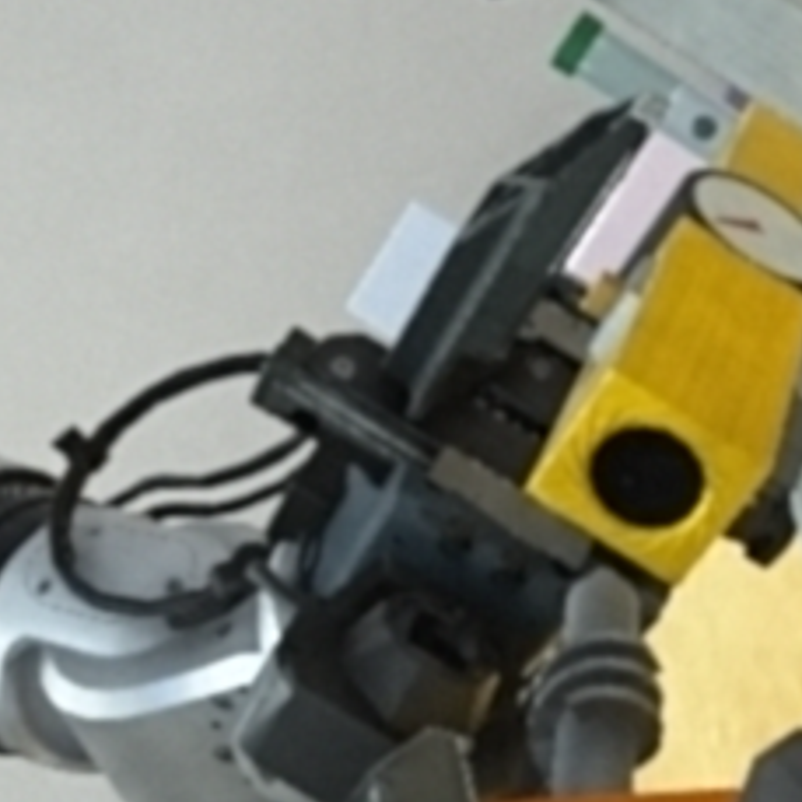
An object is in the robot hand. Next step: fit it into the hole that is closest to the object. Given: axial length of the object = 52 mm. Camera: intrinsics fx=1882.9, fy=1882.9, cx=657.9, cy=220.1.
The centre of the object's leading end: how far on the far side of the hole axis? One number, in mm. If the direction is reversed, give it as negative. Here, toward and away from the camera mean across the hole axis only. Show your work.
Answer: Leading end at (604, 579), hole at (645, 480)
Gap along the axis ≈ 15.6 mm
Pushed straight in, it lands at (634, 496)
Its miss has a component of 19.2 px away from the camera
Scale that way ≈ 7.83 px/mm
Offset = 19.2 / 7.83 = 2.5 mm
=> 2.5
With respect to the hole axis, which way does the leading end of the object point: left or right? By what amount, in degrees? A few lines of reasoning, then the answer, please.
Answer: Leading end at (604, 579)
30 mm back along its center line: (594, 781)
If it were straight, that would be at (532, 777)
The difference has a component of 59.9 px right
At about 11.67 px/mm, that's 59.9 / 11.67 = 5.1 mm
Its rear end leans asin(5.1 / 30) = 10° that way, so its leading end points left
=> 10° left
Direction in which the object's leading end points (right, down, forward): [0.00, -0.41, 0.91]
